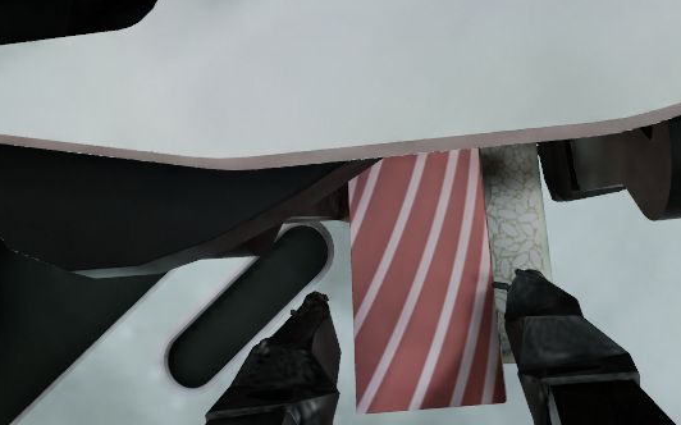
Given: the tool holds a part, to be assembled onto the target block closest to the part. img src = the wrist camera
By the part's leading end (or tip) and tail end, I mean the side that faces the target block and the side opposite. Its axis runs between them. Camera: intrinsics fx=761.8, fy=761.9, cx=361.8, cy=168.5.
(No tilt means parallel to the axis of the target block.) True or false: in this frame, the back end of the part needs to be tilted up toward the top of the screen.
False

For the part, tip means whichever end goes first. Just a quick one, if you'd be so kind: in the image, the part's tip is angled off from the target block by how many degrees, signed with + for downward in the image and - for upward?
+5.5°

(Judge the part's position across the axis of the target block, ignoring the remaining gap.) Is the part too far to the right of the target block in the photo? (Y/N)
N

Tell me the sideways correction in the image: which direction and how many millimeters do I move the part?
Right, 5.2 mm

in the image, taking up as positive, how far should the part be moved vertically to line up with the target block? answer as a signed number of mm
+5.4 mm

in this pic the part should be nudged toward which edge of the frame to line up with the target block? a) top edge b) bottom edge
a

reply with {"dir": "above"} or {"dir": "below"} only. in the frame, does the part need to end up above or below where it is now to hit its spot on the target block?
{"dir": "above"}
